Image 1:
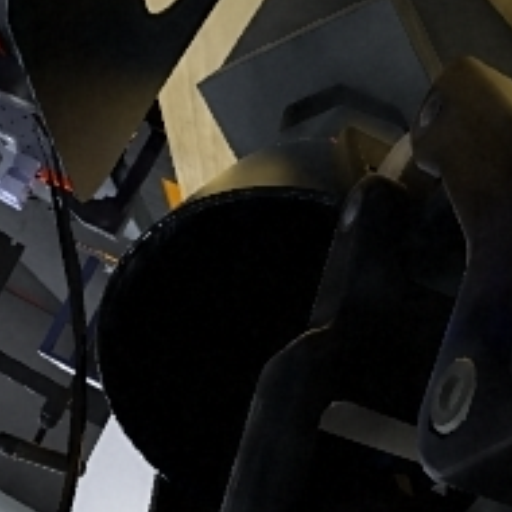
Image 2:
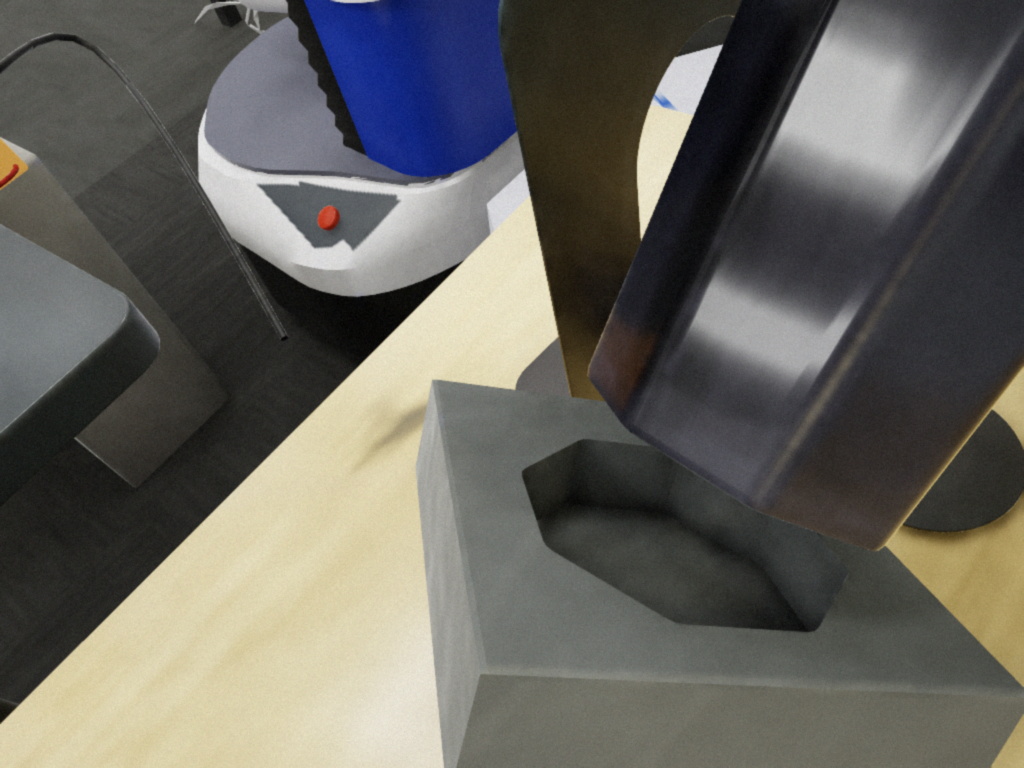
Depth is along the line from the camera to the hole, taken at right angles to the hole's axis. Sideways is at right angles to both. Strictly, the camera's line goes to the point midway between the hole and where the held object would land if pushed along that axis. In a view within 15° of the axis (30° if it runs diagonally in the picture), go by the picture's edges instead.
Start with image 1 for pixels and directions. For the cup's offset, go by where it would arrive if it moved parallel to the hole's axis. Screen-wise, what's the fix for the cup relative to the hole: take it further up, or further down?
Take it further up on the screen.

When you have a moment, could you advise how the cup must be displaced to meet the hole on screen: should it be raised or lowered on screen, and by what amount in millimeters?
Raised, 1.1 mm

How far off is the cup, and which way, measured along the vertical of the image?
1.1 mm toward the bottom

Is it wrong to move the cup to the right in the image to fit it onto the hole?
Yes

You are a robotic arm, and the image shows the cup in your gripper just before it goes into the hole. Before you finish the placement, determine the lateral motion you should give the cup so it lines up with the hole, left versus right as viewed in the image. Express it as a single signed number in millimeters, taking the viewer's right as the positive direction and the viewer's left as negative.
-4.5 mm

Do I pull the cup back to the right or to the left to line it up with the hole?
left

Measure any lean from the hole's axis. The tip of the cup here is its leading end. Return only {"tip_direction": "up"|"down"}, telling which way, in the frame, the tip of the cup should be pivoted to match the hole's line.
{"tip_direction": "up"}

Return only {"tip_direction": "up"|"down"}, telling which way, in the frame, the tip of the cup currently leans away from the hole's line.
{"tip_direction": "down"}

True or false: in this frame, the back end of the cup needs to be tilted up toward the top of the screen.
False

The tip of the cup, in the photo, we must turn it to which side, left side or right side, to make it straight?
right
